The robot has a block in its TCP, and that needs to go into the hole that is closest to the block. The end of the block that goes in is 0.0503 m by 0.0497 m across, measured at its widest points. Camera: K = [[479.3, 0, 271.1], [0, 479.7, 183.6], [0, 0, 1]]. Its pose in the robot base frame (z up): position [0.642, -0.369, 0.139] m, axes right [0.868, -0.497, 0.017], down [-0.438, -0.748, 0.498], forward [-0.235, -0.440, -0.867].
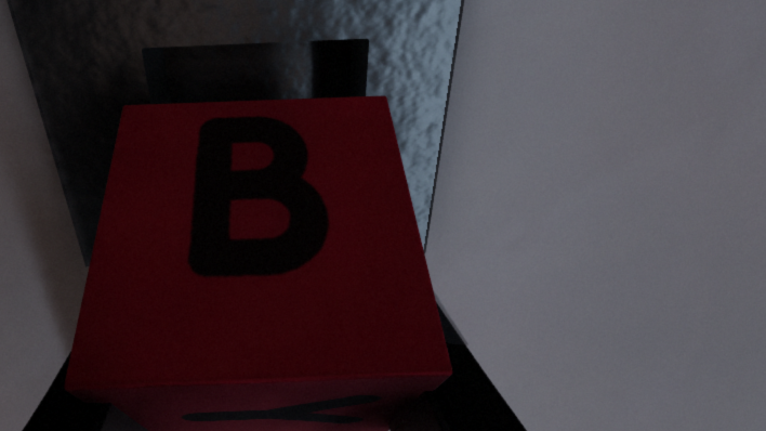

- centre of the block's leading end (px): (259, 176)
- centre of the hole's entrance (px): (260, 145)
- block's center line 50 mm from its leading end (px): (265, 411)
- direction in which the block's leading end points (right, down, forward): [-0.03, -0.81, 0.58]
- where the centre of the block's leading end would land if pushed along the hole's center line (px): (260, 154)
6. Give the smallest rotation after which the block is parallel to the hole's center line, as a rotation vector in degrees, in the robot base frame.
[-22, 11, 0]
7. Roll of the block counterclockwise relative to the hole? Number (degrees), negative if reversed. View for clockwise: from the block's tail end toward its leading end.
0
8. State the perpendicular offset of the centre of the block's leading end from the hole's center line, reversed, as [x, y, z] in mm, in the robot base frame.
[1.4, 2.1, 0.0]
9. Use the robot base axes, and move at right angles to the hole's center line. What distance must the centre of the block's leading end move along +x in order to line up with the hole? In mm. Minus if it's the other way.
1
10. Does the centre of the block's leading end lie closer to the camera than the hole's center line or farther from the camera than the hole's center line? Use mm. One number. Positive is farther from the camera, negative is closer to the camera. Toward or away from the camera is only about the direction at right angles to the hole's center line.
3
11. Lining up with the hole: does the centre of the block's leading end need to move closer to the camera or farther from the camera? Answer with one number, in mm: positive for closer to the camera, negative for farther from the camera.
3
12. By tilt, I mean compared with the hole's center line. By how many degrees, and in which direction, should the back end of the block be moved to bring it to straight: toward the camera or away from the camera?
24°, toward the camera
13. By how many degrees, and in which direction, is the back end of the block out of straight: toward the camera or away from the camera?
24°, away from the camera
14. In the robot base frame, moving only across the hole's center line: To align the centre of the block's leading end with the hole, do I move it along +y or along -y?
+y
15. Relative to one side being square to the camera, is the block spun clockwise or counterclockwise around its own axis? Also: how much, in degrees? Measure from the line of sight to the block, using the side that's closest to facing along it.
counterclockwise, 1 degree
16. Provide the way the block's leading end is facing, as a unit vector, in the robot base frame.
[0.19, 0.37, -0.91]
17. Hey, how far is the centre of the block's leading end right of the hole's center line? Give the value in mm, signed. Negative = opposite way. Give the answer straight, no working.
0
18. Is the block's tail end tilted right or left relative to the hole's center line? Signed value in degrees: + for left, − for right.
-1
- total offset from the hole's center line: 3 mm
